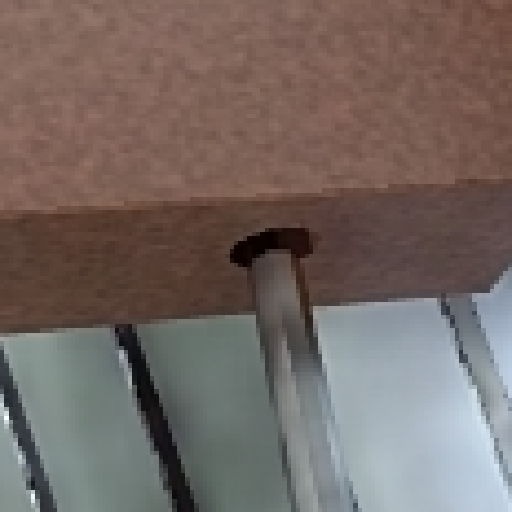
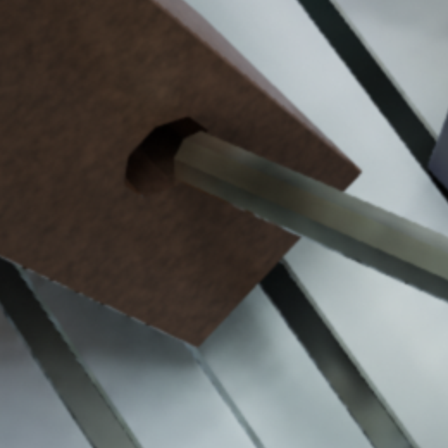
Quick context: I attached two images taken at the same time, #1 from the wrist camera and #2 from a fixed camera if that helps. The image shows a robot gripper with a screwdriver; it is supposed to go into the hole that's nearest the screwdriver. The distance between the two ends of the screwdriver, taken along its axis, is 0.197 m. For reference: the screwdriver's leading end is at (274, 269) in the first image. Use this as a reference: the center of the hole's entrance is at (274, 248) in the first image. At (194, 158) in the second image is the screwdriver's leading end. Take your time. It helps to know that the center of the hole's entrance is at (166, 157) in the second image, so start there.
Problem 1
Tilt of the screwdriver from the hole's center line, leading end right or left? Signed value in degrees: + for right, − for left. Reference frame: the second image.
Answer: -17
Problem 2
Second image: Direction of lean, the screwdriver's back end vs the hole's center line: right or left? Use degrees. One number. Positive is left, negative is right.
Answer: -17
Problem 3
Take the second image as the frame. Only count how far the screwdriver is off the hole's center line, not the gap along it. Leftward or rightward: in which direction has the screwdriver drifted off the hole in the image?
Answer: Rightward
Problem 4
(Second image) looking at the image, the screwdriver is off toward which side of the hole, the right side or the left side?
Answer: the right side
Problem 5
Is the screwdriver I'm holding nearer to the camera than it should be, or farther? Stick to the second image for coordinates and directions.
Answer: It's nearer than it should be.
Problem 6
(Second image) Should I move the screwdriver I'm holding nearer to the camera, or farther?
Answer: I should move it farther.
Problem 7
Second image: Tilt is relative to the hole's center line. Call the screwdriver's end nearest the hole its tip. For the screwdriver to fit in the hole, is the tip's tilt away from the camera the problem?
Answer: Yes
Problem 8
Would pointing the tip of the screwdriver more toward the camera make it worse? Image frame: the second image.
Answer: No
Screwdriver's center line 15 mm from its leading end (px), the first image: (296, 374)
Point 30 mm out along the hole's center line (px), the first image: (330, 503)
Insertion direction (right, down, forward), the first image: [-0.21, -0.92, 0.33]
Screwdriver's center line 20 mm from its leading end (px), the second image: (338, 221)
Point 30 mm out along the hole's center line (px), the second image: (342, 341)
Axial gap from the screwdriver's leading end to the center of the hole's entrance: 0.0035 m
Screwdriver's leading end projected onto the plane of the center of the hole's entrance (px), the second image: (174, 138)
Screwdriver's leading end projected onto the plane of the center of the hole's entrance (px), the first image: (268, 240)
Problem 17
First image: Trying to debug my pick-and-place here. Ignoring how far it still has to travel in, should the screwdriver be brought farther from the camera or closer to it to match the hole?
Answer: Farther
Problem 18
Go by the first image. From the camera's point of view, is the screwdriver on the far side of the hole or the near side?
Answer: The near side
